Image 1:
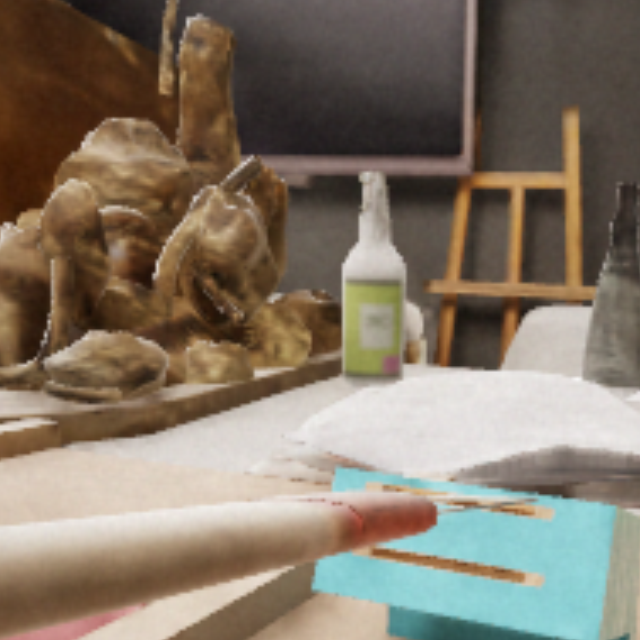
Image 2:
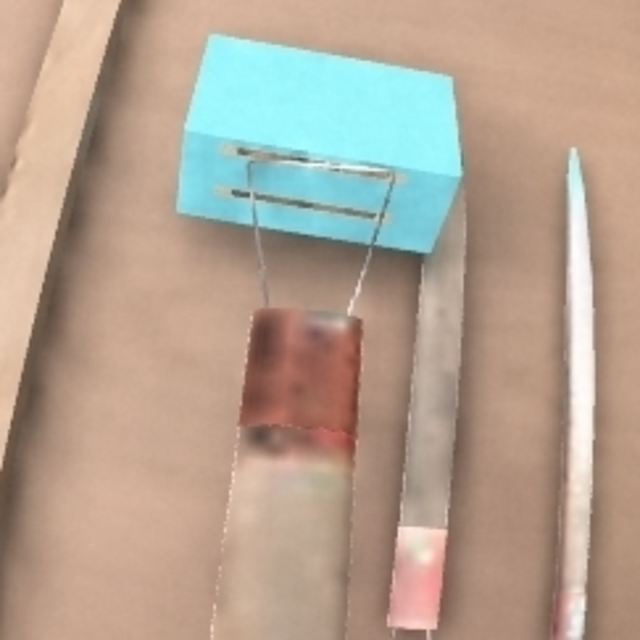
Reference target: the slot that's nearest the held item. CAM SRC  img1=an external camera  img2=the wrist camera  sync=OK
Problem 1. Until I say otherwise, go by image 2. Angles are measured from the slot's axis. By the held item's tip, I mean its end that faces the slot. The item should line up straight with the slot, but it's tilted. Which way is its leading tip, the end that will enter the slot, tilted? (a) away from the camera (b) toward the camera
b
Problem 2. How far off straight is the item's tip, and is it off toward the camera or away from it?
9°, toward the camera
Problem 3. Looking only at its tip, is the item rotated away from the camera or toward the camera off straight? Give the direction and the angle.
Toward the camera, 9°
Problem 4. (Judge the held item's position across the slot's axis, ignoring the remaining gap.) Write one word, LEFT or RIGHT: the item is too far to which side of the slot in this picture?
RIGHT
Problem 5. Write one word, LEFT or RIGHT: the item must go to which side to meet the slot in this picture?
LEFT
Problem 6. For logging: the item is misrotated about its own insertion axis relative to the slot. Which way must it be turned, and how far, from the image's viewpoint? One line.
clockwise 7 degrees
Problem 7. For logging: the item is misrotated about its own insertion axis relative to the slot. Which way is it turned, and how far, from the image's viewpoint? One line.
counterclockwise 7 degrees
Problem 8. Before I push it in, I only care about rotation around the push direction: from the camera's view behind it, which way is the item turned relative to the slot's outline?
Counterclockwise
